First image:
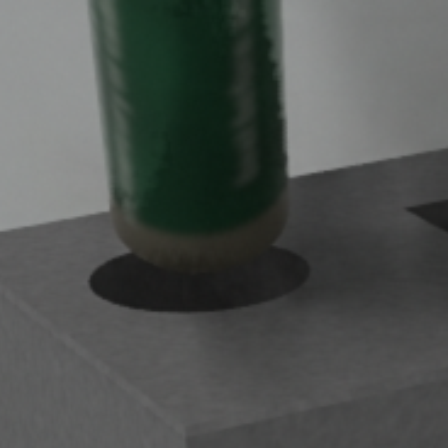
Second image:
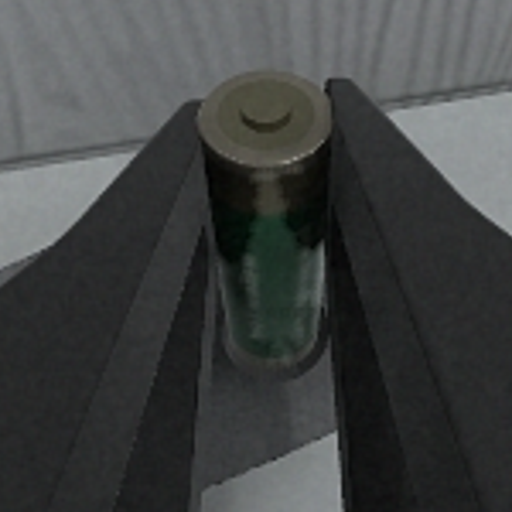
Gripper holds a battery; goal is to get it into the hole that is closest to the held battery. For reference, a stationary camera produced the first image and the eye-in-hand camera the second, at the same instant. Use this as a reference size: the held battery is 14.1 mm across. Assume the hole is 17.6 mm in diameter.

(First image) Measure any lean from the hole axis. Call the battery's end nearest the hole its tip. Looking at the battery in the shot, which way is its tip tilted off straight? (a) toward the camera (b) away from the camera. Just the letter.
b
